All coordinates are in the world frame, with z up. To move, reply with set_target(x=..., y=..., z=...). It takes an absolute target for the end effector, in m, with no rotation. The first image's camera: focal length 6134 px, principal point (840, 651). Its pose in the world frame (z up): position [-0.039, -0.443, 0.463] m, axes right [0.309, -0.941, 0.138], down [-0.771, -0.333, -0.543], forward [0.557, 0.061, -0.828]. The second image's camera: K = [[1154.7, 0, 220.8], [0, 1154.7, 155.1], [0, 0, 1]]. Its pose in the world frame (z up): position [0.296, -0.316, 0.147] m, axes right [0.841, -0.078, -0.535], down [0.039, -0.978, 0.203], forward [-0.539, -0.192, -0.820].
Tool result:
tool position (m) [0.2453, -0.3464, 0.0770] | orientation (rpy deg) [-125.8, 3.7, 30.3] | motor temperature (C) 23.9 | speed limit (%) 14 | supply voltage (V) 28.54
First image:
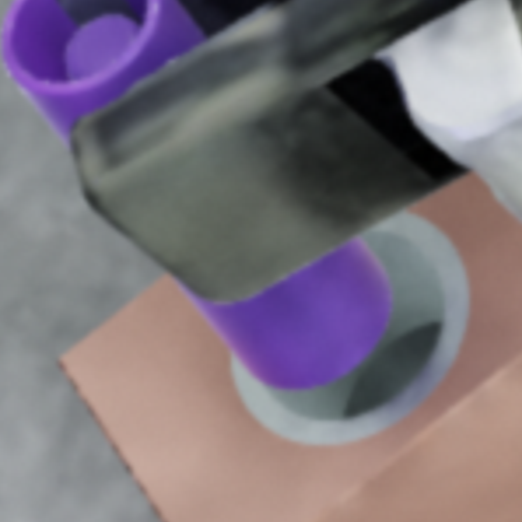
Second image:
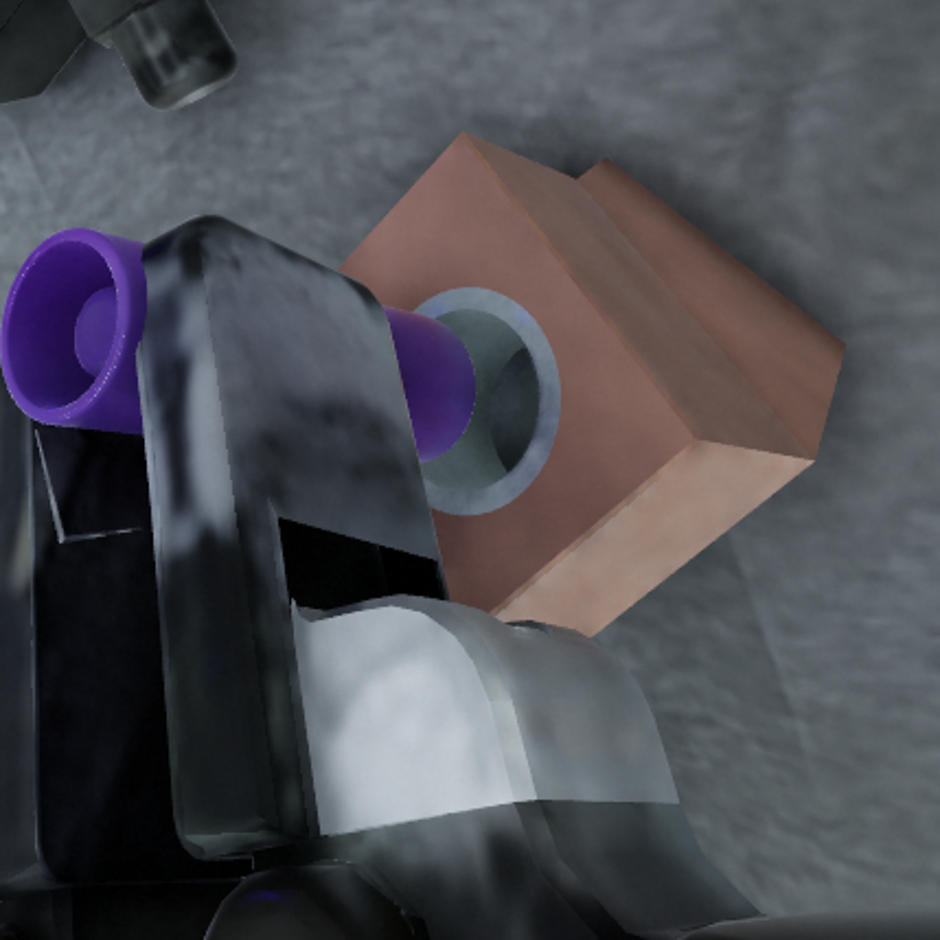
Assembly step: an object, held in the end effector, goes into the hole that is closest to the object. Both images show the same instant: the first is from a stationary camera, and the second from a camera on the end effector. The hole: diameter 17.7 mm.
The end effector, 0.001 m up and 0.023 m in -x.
set_target(x=0.2223, y=-0.3464, z=0.0780)
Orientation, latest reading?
[-125.8, 3.7, 30.3]
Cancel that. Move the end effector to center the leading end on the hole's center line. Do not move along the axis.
set_target(x=0.2471, y=-0.3463, z=0.0775)
